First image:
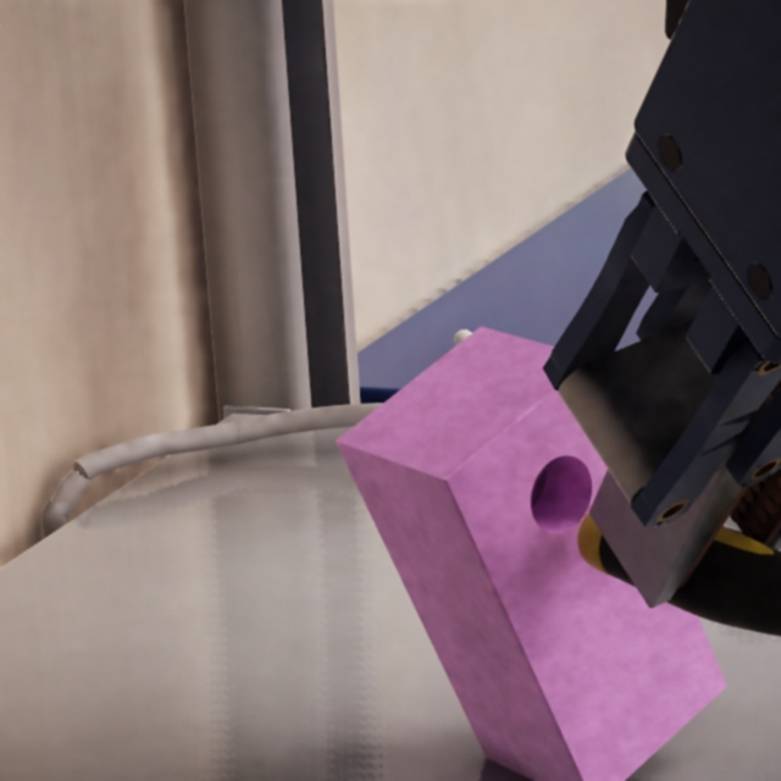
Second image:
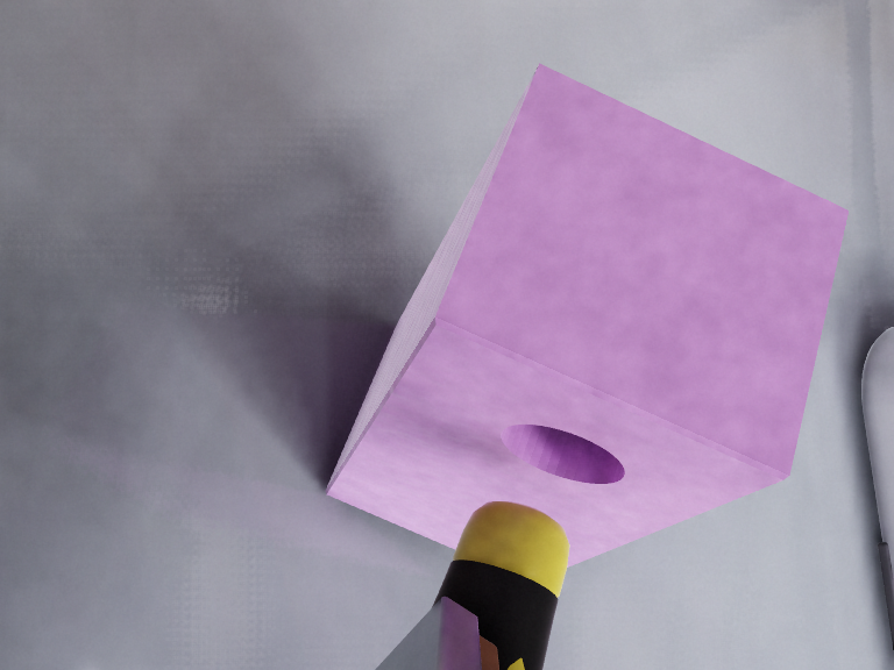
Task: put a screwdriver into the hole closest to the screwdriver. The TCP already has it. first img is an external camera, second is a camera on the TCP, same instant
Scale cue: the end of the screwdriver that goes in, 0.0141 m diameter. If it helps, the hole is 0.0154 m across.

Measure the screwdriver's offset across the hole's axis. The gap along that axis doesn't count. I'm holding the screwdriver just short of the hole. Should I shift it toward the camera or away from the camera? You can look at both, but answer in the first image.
I should shift it toward the camera.
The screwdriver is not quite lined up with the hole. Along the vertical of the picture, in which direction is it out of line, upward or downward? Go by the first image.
Downward
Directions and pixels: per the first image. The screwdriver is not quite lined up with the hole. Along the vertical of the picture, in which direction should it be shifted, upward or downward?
Upward
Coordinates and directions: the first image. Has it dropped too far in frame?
Yes
